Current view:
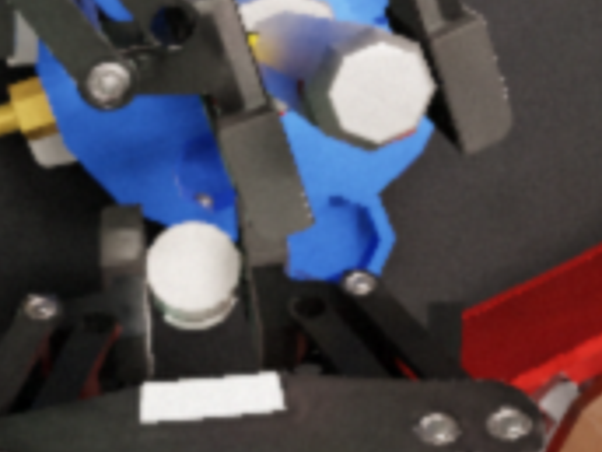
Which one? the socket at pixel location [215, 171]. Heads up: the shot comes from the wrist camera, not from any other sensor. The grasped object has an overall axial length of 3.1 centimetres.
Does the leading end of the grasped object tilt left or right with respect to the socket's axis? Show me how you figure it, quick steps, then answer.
Leading end at [194, 291]
30 mm back along its center line: [193, 267]
If it were straight, that would be at [203, 335]
The difference has a component of 9.3 px left
At about 5.35 px/mm, that's 9.3 / 5.35 = 1.7 mm
Its tail end leans asin(1.7 / 30) = 3° that way, so its leading end points right
=> right
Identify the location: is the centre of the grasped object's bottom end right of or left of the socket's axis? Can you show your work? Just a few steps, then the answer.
Leading end at [194, 291], socket at [215, 171]
Gap along the axis ≈ 17.1 mm
Pushed straight in, it lands at [189, 270]
Its miss has a component of 25.6 px left
Scale that way ≈ 4.37 px/mm
Offset = 25.6 / 4.37 = 5.9 mm
=> left
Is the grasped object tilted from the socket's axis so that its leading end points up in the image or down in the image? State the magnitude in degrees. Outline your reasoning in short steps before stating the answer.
Leading end at [194, 291]
30 mm back along its center line: [193, 267]
If it were straight, that would be at [203, 335]
The difference has a component of 63.5 px up in the image
At about 4.76 px/mm, that's 63.5 / 4.76 = 13.3 mm
Its tail end leans asin(13.3 / 30) = 26° that way, so its leading end points down in the image
=> down, 26 degrees
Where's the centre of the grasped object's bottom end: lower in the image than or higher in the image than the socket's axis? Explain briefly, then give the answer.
Leading end at [194, 291], socket at [215, 171]
Gap along the axis ≈ 17.1 mm
Pushed straight in, it lands at [189, 270]
Its miss has a component of 99.2 px down in the image
Scale that way ≈ 4.04 px/mm
Offset = 99.2 / 4.04 = 24.6 mm
=> lower
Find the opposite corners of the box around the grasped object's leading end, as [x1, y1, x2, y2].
[152, 252, 236, 330]
